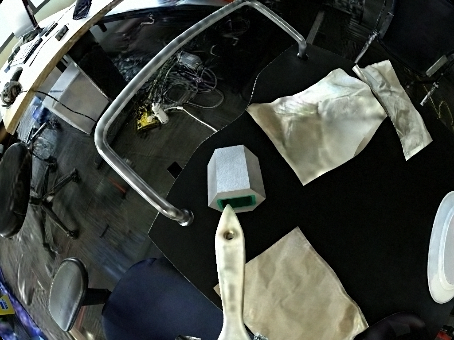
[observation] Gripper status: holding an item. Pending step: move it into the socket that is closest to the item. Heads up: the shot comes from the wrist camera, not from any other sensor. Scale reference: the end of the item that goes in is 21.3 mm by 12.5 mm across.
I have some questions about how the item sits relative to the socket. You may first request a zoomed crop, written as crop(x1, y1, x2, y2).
crop(150, 180, 290, 320)
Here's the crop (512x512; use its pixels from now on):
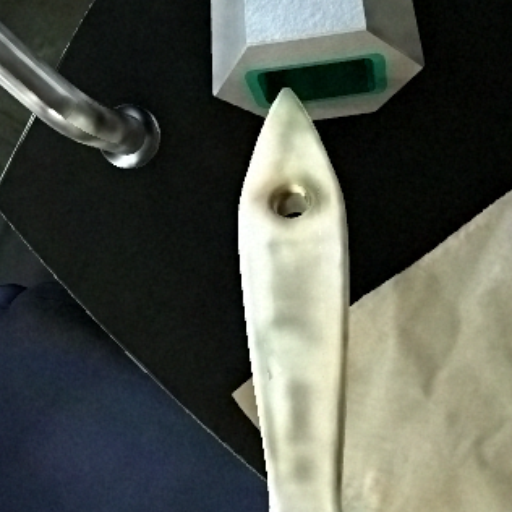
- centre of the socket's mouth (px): (318, 82)
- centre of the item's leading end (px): (288, 101)
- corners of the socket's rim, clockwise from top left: (254, 73), (373, 56), (377, 90), (268, 105)
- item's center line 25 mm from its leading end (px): (293, 196)
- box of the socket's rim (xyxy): [254, 56, 377, 105]
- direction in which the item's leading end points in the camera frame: [-0.04, -0.66, 0.75]
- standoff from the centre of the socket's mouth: 3.2 mm
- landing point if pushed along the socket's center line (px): (287, 88)
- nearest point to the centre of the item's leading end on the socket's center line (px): (319, 95)
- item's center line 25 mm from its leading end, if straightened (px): (296, 205)
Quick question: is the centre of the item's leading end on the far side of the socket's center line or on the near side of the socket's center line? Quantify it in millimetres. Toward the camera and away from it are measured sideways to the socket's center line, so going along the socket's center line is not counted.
1.5 mm to the far side
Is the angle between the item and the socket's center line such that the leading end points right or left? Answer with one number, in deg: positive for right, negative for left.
+0.9
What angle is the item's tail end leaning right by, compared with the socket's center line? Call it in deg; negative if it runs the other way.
-0.9
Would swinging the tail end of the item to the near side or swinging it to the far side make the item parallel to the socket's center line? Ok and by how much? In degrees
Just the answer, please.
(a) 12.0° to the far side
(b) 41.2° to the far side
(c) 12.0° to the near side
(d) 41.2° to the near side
a
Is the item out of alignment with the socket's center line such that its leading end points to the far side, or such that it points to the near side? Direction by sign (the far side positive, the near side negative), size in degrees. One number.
+12.0
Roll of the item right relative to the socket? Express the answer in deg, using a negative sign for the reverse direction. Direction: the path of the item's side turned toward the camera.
+3.5
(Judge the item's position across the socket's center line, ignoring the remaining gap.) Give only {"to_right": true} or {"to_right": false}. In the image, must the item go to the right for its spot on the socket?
{"to_right": true}
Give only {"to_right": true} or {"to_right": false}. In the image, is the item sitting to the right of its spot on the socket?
{"to_right": false}
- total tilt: 12.0°
